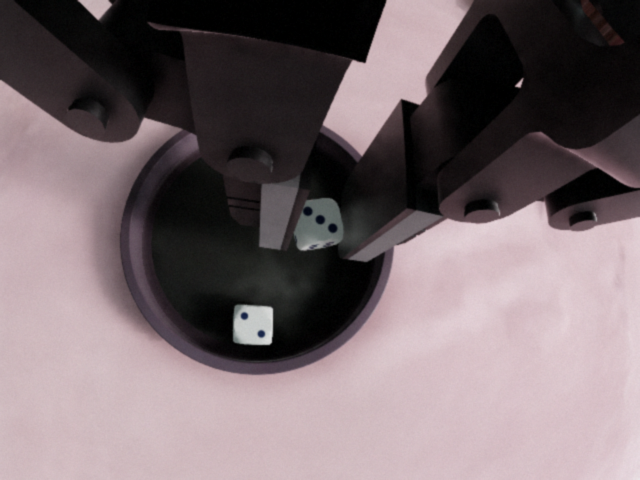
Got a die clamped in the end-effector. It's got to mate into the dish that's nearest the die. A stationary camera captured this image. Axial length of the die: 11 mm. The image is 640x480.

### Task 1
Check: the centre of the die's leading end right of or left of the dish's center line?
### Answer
Right
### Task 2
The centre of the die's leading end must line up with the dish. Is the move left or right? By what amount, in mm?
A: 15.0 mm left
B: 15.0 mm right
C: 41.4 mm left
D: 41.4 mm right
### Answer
A
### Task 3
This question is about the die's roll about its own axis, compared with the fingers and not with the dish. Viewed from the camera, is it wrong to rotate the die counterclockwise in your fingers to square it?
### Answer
Yes
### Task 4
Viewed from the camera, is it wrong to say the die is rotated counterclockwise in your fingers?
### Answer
No
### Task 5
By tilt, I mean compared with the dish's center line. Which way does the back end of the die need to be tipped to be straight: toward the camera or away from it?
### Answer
The back end needs to be tipped away from the camera.
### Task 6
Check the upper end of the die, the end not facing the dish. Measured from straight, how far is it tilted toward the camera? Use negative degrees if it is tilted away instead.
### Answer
5°
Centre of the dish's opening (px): (257, 223)
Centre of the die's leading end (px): (312, 229)
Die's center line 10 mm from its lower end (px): (319, 220)
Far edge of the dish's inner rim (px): (293, 120)
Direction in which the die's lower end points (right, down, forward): [-0.19, 0.18, 0.97]
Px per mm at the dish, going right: 3.5
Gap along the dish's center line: 6.0 mm
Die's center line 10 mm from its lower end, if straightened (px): (320, 217)
